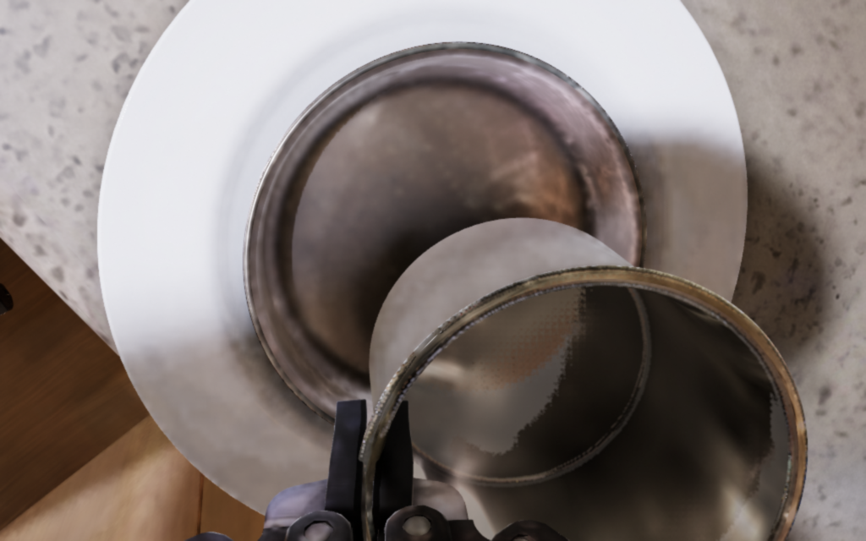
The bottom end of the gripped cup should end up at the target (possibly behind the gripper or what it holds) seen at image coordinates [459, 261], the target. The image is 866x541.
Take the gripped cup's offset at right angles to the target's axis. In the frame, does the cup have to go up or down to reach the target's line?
It has to go up in the frame.
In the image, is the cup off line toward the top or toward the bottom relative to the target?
Toward the bottom
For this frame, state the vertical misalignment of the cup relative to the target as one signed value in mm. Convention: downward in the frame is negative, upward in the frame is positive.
-30.4 mm
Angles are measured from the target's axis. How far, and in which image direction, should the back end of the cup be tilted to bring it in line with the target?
9° to the right
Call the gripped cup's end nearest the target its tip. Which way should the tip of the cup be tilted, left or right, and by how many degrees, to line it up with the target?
Left, 9 degrees
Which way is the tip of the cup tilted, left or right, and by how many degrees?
Right, 9 degrees
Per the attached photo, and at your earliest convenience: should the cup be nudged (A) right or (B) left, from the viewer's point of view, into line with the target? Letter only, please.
B
